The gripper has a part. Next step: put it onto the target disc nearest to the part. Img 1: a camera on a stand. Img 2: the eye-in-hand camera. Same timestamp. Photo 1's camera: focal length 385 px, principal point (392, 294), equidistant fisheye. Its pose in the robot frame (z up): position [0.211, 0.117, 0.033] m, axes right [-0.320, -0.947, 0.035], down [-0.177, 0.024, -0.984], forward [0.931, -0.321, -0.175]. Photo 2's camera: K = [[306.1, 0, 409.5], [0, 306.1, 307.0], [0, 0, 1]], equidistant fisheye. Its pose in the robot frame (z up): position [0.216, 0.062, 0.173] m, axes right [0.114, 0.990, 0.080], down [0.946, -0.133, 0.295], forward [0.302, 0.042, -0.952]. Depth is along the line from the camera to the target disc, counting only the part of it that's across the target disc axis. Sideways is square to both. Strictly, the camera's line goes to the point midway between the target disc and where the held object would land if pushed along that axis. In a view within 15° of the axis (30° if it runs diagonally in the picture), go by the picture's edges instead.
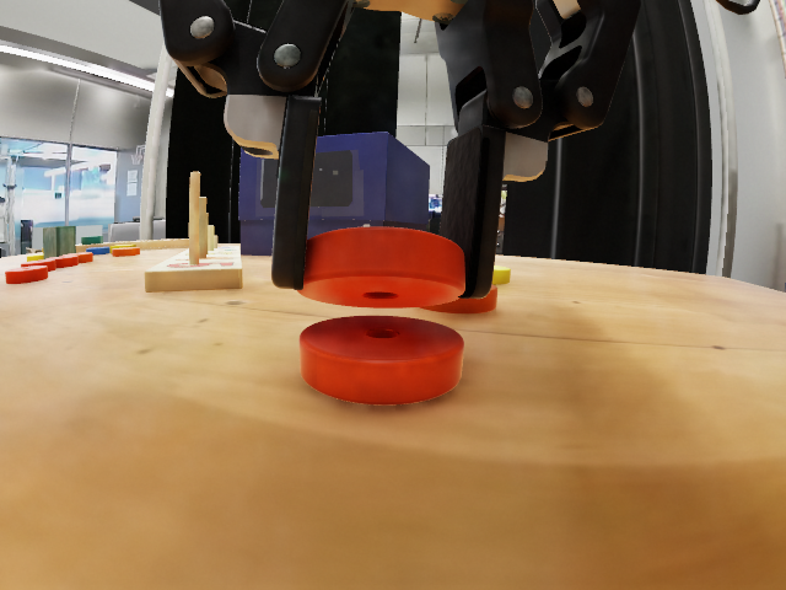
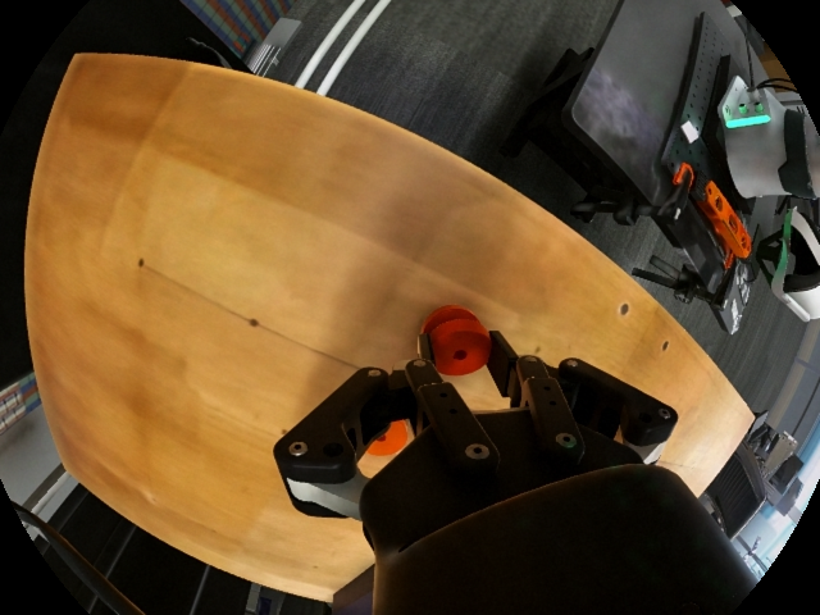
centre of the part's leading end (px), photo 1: (380, 295)
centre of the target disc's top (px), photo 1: (381, 333)
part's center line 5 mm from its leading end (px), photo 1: (380, 273)
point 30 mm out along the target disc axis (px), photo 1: (386, 197)
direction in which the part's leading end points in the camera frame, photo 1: [-0.01, 0.98, -0.19]
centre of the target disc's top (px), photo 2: (453, 338)
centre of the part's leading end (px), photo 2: (458, 343)
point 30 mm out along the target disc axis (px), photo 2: (465, 361)
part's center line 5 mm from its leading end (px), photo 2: (459, 349)
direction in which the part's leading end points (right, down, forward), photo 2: [-0.02, -0.62, 0.79]
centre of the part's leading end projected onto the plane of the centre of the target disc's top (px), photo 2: (454, 337)
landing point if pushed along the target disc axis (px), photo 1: (379, 334)
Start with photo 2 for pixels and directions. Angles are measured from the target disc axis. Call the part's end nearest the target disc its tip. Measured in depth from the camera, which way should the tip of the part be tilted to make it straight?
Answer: Away from the camera
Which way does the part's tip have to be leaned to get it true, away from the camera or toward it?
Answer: Away
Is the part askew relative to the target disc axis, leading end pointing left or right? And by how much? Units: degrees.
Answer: right, 13.0 degrees
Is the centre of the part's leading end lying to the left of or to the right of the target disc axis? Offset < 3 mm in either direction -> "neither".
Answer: neither
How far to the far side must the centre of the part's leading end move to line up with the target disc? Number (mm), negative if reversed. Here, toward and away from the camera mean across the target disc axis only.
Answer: 0.2
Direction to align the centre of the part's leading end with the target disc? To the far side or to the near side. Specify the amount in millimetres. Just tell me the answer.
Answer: far side, 0.2 mm
